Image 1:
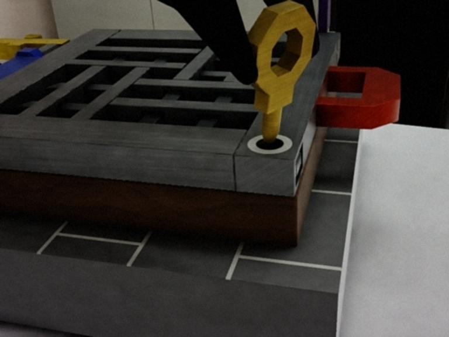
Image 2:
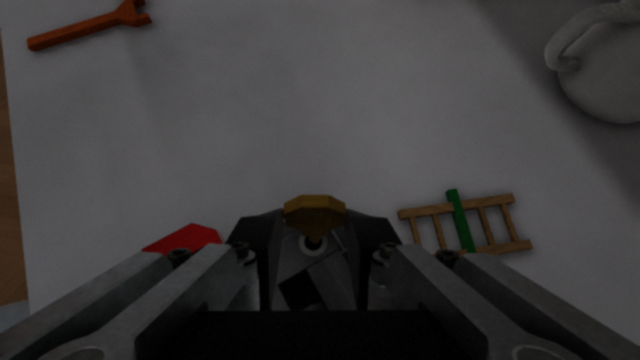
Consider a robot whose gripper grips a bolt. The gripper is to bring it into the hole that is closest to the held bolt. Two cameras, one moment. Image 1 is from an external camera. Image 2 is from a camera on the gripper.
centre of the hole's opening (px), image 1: (269, 143)
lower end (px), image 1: (268, 140)
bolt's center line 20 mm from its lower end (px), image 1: (275, 86)
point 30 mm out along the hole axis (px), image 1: (267, 56)
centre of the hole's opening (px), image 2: (313, 241)
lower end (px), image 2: (314, 240)
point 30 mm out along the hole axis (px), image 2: (311, 229)
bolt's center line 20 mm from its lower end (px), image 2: (314, 225)
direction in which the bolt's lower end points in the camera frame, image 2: [-0.01, 0.50, 0.86]
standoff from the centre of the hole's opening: 1.6 mm
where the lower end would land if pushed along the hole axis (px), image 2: (314, 240)
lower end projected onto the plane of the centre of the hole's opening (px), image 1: (269, 144)
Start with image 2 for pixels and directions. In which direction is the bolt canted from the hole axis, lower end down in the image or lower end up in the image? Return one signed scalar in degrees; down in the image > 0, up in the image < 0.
10
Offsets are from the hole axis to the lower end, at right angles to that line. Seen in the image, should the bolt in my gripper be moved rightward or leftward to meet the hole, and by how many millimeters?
Leftward, 0.8 mm
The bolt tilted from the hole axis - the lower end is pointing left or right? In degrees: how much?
1° left
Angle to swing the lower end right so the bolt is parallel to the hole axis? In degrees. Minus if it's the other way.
1
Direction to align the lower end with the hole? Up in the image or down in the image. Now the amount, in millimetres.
0.4 mm down
